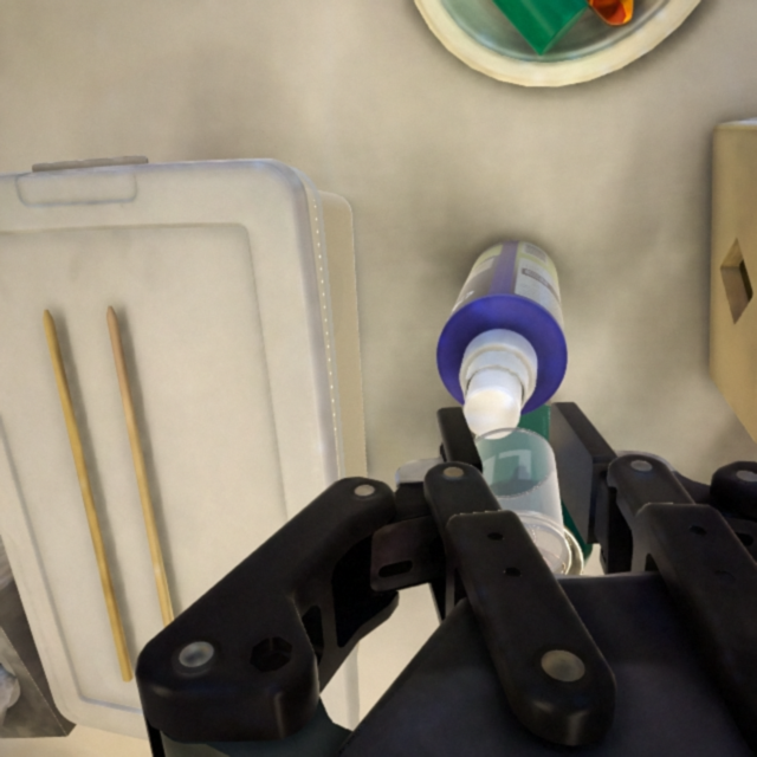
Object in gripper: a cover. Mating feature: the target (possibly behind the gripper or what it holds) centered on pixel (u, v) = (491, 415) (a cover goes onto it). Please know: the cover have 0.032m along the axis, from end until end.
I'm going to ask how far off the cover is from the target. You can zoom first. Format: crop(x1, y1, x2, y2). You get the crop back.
crop(400, 350, 590, 540)
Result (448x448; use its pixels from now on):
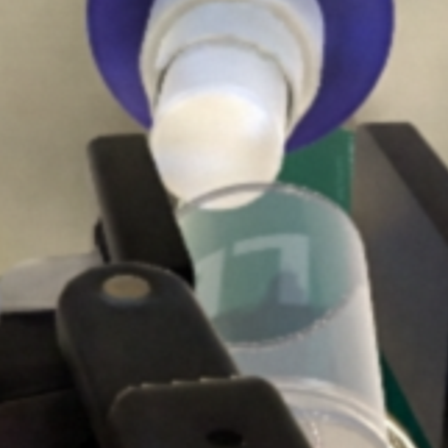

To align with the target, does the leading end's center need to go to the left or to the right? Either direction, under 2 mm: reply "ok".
Left

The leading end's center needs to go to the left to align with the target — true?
Yes

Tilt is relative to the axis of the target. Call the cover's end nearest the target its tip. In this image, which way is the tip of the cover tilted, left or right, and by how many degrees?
Left, 12 degrees

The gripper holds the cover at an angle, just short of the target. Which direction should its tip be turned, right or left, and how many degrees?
Right, 12 degrees

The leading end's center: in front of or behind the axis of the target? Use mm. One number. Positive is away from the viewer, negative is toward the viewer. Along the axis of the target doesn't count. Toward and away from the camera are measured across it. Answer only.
2.1

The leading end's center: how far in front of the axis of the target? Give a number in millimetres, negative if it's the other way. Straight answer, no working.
-2.1

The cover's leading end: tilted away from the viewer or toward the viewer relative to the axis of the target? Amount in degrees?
12 deg toward

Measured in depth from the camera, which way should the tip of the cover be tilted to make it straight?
Away from the camera

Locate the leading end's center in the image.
[251, 267]

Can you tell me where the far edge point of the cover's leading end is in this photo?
[235, 347]

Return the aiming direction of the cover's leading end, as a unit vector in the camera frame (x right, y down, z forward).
[0.02, -0.56, 0.83]

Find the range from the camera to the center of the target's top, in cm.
19.7 cm

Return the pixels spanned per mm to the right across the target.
7.7

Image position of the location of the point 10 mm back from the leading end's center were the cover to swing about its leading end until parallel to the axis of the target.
[247, 311]

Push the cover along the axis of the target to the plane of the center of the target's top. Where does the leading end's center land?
[259, 173]

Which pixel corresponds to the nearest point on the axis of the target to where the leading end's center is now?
[200, 243]
